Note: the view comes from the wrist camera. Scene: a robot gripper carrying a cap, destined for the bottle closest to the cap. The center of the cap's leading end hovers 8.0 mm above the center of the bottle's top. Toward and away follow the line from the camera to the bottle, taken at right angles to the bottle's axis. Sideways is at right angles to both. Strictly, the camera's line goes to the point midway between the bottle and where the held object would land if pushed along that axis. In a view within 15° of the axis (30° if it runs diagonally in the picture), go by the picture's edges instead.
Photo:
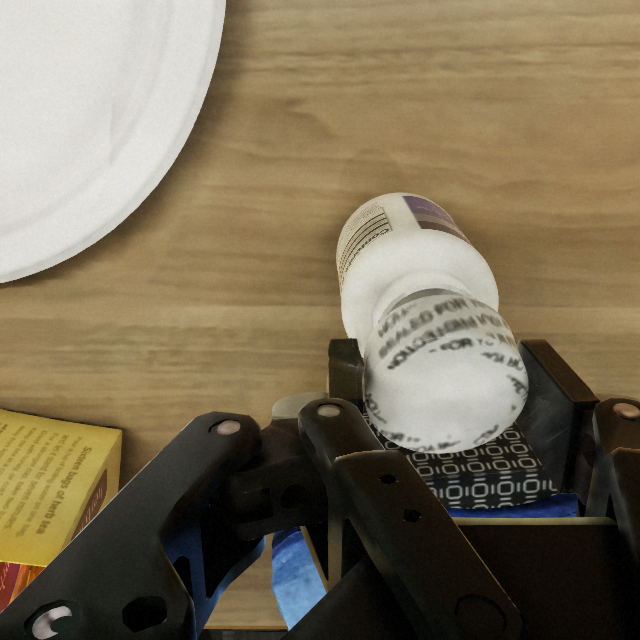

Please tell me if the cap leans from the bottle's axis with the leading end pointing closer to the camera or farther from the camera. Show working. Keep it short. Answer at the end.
Leading end at (437, 352)
10 mm back along its center line: (444, 379)
If it were straight, that would be at (445, 369)
The difference has a component of 9.3 px farther from the camera
At about 3.67 px/mm, that's 9.3 / 3.67 = 2.5 mm
Its back end leans asin(2.5 / 10) = 14° that way, so its leading end points closer to the camera
Answer: Closer
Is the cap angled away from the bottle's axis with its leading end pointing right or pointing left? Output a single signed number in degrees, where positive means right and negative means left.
6
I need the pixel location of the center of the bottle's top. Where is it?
(432, 338)
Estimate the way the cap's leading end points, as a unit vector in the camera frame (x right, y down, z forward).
[-0.01, -0.62, 0.79]
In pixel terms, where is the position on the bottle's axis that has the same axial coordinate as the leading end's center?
(437, 351)
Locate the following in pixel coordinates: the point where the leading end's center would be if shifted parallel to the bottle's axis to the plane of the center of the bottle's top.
(432, 339)
